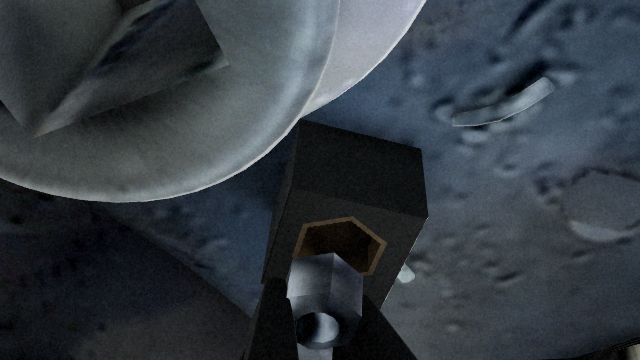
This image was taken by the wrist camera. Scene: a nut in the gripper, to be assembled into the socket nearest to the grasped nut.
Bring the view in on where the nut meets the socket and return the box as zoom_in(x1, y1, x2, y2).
zoom_in(230, 190, 400, 360)
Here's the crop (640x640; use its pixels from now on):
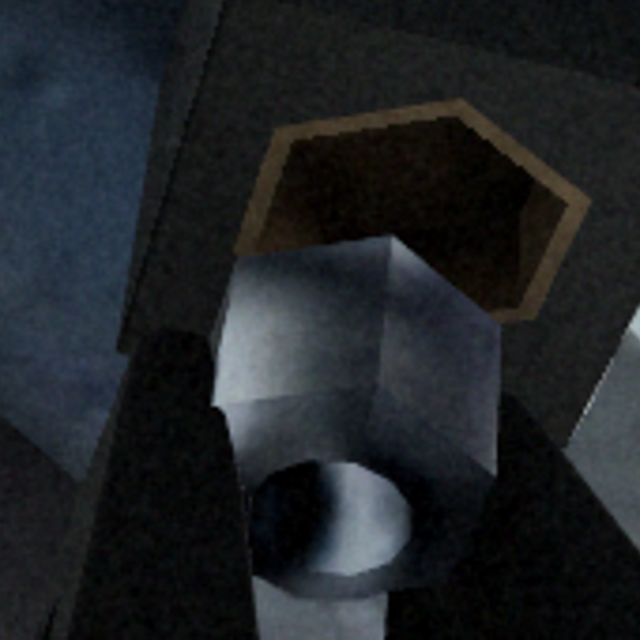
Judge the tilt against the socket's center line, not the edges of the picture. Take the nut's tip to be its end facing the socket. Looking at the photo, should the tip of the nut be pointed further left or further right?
It should be pointed further left.
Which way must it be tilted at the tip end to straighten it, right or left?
left
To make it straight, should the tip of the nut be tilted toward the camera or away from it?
The tip should be tilted 5° toward the camera.
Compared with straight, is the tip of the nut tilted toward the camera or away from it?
The tip is tilted 5° away from the camera.
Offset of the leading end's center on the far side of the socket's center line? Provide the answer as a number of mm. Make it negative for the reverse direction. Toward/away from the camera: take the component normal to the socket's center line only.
0.3
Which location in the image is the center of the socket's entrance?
x=409, y=226
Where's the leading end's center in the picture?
x=349, y=346
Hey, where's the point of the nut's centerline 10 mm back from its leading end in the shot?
x=334, y=483
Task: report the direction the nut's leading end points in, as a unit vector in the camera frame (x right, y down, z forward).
[0.08, -0.57, 0.82]
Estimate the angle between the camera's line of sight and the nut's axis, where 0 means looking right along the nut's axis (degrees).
44
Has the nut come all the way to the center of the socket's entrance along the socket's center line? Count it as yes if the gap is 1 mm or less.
No
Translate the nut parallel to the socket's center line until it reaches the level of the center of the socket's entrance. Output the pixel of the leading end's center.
x=357, y=226
